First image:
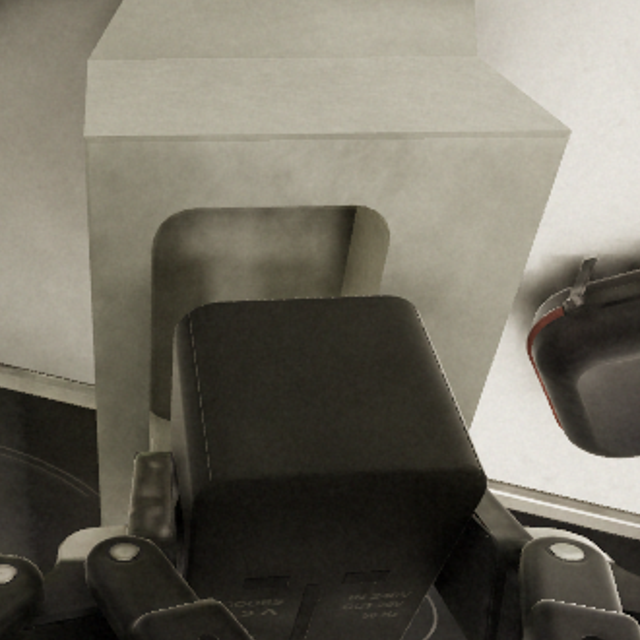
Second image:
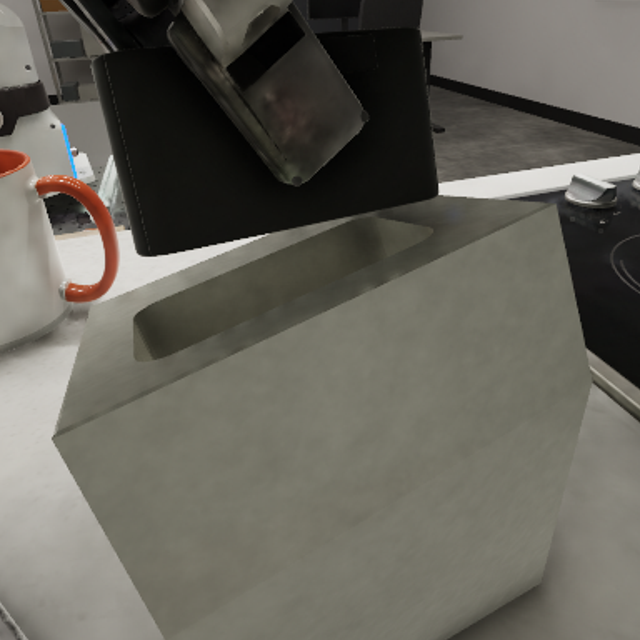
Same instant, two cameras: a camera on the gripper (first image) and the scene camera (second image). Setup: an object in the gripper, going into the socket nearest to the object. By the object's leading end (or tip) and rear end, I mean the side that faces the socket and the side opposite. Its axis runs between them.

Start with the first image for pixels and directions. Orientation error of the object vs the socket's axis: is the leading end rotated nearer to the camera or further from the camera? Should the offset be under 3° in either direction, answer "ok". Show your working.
If it were straight, the object would be seen about 42° from end-on
It's seen about 52° from end-on
Its rear end leans 52 - 42 = 10° further from the camera, so its leading end points nearer to the camera
Final answer: Nearer
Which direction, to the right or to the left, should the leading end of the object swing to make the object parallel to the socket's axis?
Left
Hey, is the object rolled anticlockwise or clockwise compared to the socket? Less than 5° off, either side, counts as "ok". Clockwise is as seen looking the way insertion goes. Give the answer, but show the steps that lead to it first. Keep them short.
Across its leading end, its midline runs from (169, 427) to (383, 418)
Matched to the socket, that would run from (169, 426) to (383, 418)
So it's rolled about 1° anticlockwise
Final answer: ok
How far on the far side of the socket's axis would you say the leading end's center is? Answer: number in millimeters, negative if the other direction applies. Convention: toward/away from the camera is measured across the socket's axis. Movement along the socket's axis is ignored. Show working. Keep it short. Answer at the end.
The first image: leading end at (277, 422), socket at (257, 361)
The second image: leading end at (283, 218), socket at (276, 274)
Let g be the gap along the axis, d the offset away from the first image's camera, and s the offset to the right in the first image
s ≈ 0.8 mm
In the first image it looks 14.2 mm out along the axis: 0.61 g + 0.79 d = 14.2
In the second image it looks 13.3 mm out along the axis: 0.96 g + 0.12 d + 0.24 s = 13.3
Solving: g = 12.6 mm, d = 8.2 mm
Final answer: 8.2
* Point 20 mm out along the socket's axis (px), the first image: (272, 418)
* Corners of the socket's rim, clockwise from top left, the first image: (152, 208), (397, 204), (338, 478), (149, 483)
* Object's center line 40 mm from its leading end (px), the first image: (312, 587)
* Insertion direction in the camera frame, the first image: [-0.04, -0.62, 0.78]
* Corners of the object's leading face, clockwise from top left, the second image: (134, 238), (370, 192), (453, 195), (137, 262)
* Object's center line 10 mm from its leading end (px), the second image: (276, 181)
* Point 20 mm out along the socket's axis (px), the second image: (249, 203)
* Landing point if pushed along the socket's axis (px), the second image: (298, 261)
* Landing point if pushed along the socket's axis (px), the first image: (267, 387)
